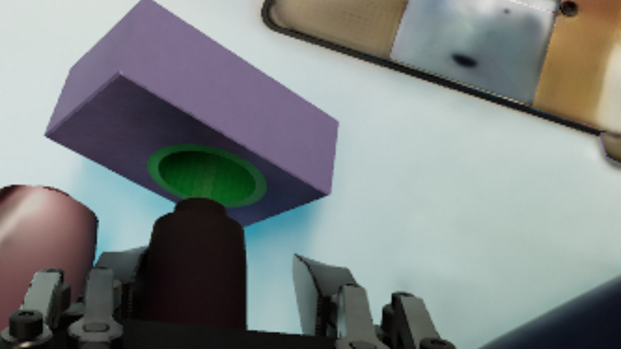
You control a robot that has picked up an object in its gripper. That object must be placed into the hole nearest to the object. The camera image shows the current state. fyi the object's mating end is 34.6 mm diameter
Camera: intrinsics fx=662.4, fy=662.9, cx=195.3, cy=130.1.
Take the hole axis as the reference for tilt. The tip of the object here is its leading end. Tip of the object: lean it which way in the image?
Right
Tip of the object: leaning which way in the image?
Left
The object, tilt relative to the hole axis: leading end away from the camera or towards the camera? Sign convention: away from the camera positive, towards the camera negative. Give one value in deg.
1
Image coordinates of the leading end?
[200, 207]
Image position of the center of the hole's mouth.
[206, 178]
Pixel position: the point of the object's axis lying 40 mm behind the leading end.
[192, 318]
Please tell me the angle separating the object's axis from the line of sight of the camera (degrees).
63°
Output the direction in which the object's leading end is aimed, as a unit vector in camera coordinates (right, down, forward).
[0.07, -0.83, 0.55]
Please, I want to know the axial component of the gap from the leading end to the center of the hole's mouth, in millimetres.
12 mm
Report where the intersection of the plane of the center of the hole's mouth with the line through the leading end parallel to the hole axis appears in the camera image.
[207, 178]
